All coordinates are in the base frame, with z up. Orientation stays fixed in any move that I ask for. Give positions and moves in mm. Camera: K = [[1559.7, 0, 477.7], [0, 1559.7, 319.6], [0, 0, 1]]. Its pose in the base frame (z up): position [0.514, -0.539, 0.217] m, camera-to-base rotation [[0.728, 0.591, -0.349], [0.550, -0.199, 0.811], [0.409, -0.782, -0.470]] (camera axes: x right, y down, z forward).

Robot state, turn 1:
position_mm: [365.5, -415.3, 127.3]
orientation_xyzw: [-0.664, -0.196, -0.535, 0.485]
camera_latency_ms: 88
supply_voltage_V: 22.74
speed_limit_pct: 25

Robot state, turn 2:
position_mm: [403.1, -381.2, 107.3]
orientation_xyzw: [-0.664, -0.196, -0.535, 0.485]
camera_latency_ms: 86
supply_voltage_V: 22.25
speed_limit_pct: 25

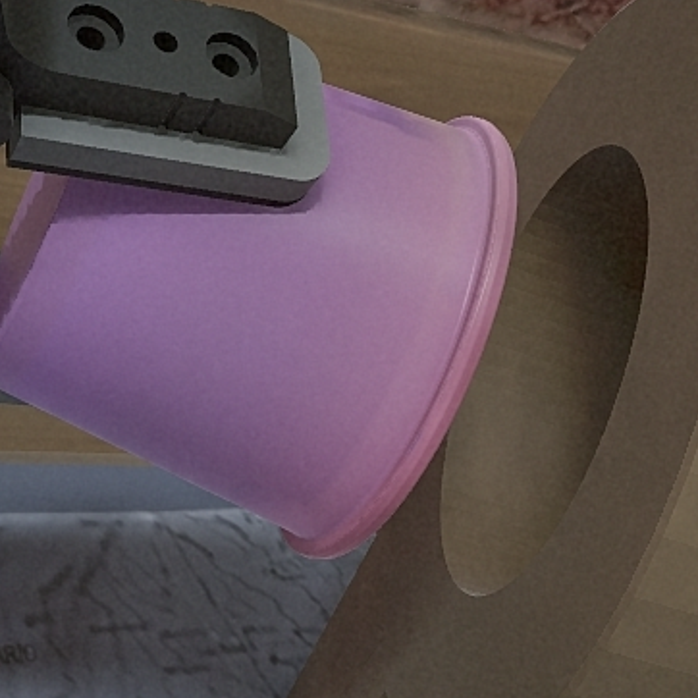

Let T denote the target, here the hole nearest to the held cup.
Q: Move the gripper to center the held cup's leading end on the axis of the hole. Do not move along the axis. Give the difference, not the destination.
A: [1.5, -1.7, 4.1]
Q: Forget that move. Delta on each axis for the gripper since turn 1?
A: [37.6, 34.1, -20.0]
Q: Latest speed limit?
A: 25%
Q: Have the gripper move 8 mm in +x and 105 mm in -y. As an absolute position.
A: [411.1, -486.2, 107.3]
